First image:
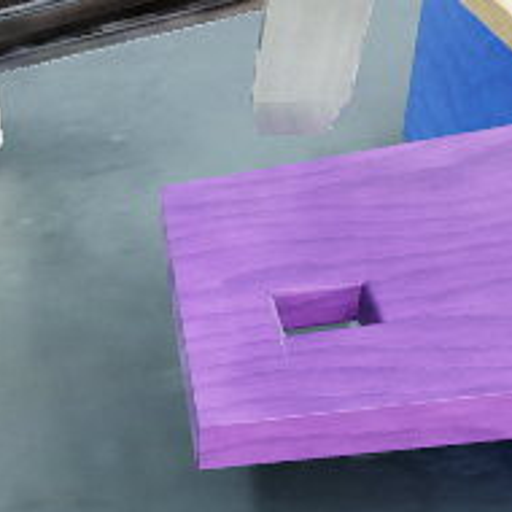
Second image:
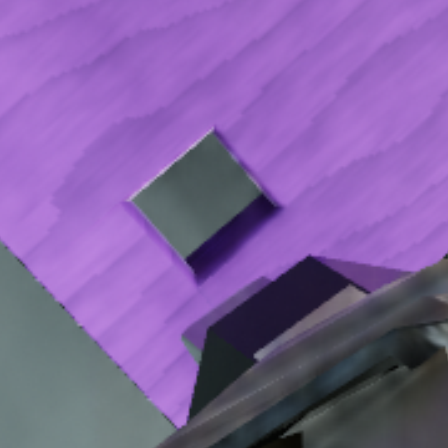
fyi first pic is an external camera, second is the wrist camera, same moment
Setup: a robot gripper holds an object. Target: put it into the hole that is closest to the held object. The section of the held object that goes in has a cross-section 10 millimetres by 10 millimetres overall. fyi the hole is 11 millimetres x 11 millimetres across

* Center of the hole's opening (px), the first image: (325, 305)
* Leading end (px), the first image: (292, 125)
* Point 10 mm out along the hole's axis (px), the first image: (333, 230)
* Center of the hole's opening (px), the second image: (206, 205)
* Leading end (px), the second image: (233, 335)
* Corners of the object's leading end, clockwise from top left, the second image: (177, 327), (246, 277), (287, 342), (220, 392)
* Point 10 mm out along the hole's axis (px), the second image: (232, 236)
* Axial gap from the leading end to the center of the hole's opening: 24.0 mm
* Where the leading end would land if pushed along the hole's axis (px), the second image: (171, 254)
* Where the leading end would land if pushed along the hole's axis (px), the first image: (277, 318)
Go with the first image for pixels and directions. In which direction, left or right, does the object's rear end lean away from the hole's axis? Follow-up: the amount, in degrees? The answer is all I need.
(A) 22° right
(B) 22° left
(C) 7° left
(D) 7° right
D
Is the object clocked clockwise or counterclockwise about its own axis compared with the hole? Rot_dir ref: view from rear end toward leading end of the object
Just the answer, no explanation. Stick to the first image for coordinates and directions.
Clockwise
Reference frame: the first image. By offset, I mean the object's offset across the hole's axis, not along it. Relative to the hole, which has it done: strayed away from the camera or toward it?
toward
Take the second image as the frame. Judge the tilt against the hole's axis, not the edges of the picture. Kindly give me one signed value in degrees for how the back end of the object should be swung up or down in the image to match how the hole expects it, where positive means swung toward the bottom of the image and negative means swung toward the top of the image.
+5°
